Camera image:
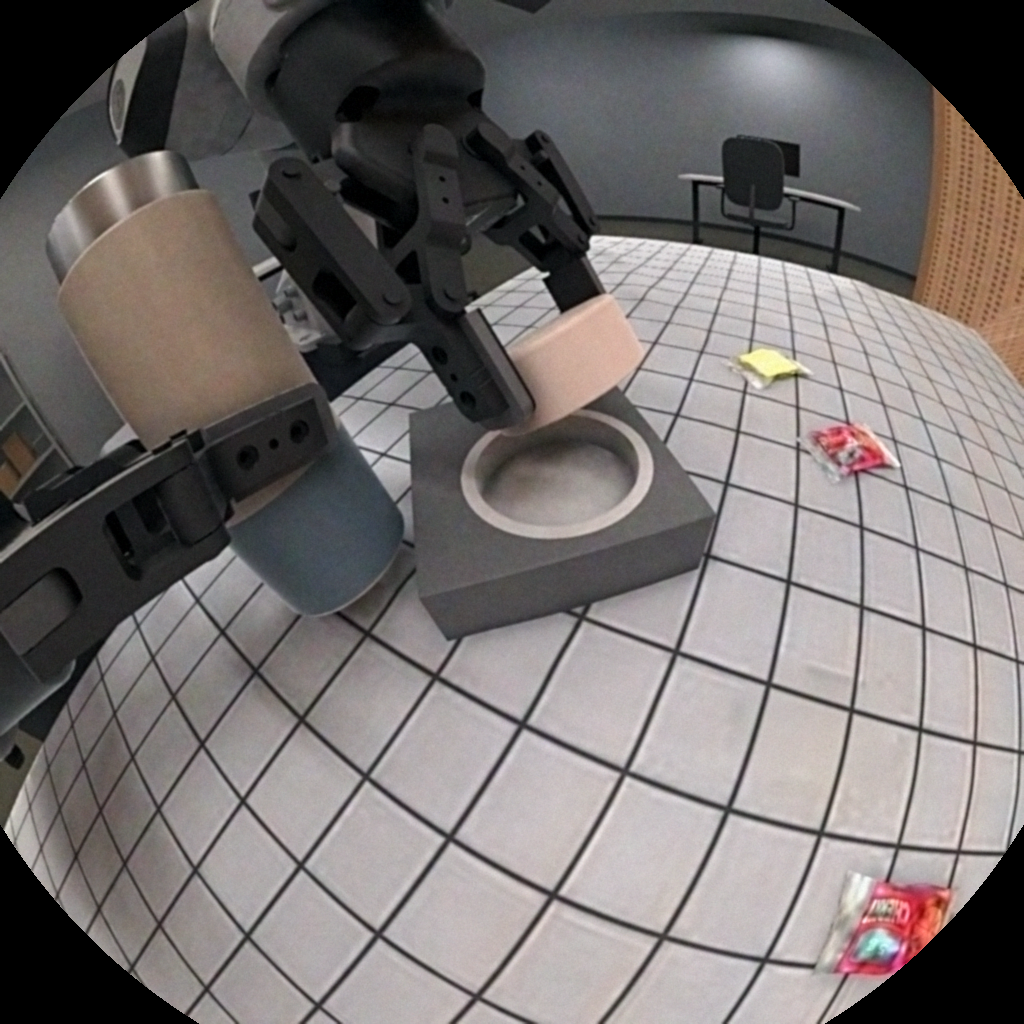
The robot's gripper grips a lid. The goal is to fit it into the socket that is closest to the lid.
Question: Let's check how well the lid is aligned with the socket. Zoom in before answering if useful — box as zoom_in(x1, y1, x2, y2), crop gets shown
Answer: zoom_in(360, 260, 720, 620)
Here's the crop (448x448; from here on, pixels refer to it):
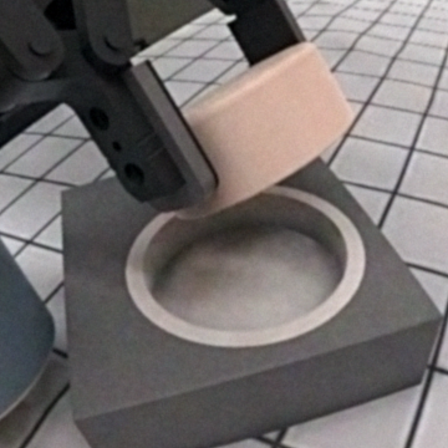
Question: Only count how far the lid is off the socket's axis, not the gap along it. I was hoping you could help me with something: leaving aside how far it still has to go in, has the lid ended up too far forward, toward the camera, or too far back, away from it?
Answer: back
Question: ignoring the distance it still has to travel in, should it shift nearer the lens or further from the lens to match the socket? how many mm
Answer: nearer the lens, 13.7 mm
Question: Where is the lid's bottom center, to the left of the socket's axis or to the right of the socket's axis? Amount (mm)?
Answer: 8.8 mm right
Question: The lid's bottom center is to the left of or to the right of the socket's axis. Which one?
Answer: Right
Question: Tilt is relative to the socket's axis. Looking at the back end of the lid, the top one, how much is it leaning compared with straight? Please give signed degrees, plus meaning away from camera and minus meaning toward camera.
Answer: +19°
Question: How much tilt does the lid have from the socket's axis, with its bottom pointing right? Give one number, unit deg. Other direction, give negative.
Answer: 25
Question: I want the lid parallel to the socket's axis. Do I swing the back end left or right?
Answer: Right
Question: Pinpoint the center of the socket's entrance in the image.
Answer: (243, 251)
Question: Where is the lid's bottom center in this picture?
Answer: (263, 161)
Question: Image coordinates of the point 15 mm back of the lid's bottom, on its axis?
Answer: (238, 120)
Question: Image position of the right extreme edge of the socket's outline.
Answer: (346, 244)
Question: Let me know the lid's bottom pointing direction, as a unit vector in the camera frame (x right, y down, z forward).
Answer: [0.54, 0.76, 0.37]
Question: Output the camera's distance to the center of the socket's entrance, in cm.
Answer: 16.6 cm
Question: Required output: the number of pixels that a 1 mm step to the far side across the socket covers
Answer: 2.0
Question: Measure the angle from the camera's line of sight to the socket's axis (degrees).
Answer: 49
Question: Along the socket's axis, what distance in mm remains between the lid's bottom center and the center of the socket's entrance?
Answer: 24.6 mm
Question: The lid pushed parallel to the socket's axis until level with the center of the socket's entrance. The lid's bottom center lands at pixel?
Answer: (267, 223)
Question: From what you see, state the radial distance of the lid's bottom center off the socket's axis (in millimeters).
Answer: 16.3
